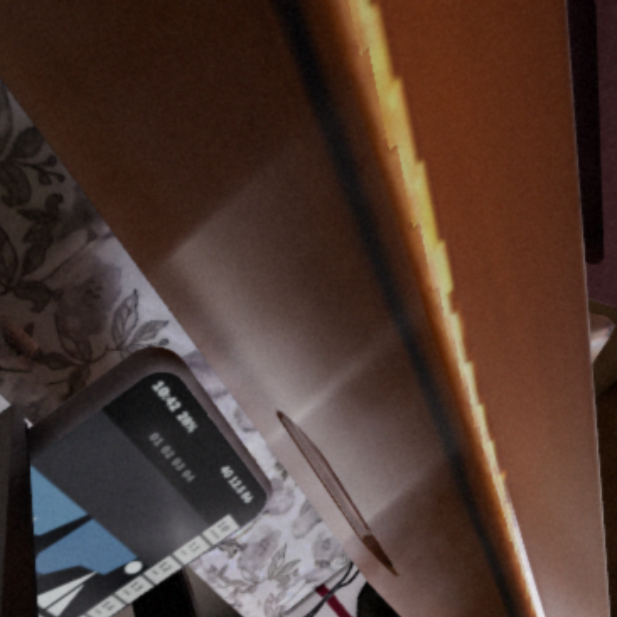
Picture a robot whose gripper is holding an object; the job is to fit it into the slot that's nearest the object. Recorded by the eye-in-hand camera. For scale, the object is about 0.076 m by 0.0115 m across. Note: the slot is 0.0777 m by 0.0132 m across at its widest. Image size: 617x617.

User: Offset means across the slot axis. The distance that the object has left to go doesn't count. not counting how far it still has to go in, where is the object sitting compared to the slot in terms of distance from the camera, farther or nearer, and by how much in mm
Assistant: farther, 18 mm
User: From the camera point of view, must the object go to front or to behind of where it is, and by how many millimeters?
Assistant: To front, 18 mm
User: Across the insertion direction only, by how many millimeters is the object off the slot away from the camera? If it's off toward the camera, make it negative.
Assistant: +18 mm
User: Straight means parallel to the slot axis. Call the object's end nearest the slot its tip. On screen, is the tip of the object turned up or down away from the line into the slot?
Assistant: down
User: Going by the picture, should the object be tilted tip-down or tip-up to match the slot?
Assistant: tip-up
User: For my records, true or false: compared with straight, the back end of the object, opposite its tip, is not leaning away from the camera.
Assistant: False
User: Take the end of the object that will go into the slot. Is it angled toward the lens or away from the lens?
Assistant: Toward the lens
